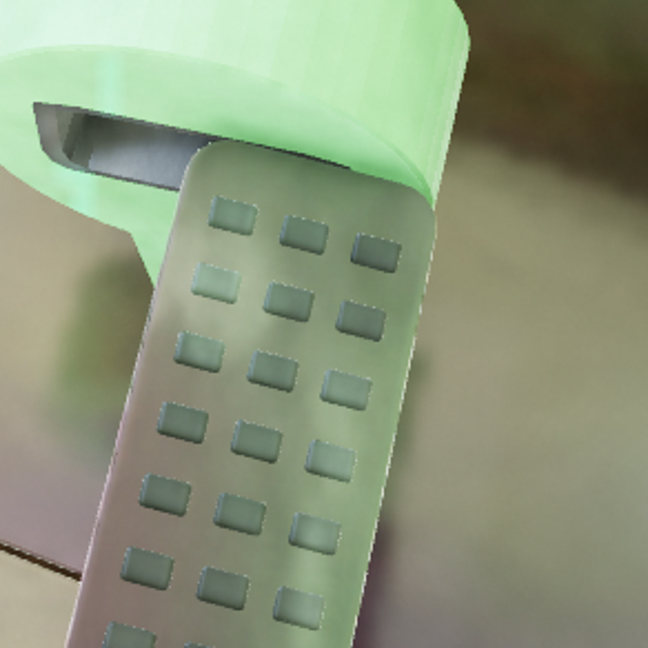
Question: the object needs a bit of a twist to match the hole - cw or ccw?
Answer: ccw
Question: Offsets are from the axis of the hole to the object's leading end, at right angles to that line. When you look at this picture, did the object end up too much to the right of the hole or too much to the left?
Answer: right
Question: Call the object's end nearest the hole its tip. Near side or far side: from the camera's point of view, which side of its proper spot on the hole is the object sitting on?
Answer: Near side
